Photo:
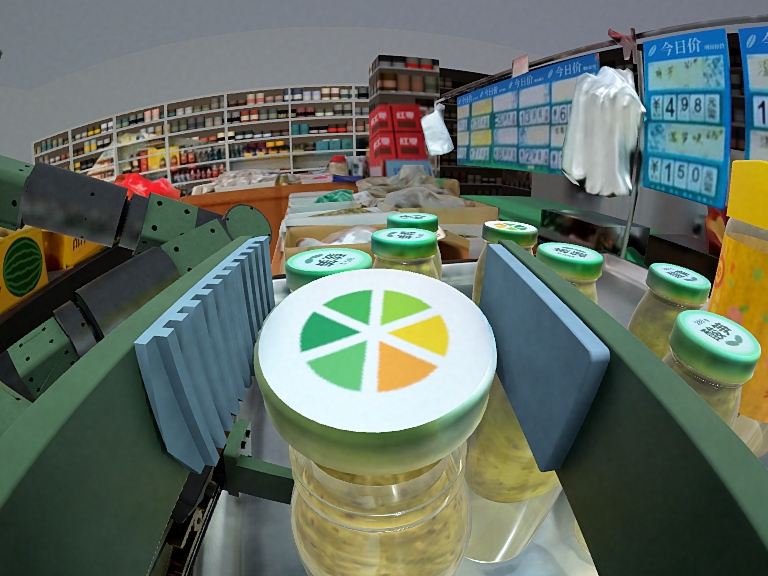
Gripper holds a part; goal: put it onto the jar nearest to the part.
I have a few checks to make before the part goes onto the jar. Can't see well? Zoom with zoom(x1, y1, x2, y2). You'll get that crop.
zoom(170, 196, 550, 576)
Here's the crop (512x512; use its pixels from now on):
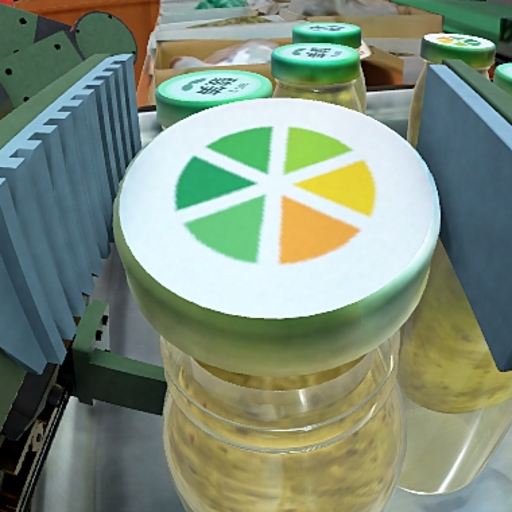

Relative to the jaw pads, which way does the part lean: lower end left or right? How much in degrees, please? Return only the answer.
Right, 2 deg

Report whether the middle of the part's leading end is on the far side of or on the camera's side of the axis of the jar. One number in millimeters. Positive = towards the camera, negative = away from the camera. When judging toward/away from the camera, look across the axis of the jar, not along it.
-0.9

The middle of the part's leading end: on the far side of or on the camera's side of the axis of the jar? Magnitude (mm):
Far side, 0.9 mm

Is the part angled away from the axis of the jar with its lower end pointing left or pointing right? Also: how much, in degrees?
0 deg

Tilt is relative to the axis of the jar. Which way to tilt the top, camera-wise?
Away from the camera.

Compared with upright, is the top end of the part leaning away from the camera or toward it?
toward
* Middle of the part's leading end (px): [277, 237]
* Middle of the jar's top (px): [279, 307]
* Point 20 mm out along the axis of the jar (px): [276, 219]
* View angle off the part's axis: 41 deg
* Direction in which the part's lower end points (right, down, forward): [0.00, 0.82, 0.58]

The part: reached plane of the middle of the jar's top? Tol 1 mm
No
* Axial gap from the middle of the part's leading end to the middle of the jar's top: 15.7 mm
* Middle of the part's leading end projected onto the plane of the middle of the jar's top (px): [279, 304]
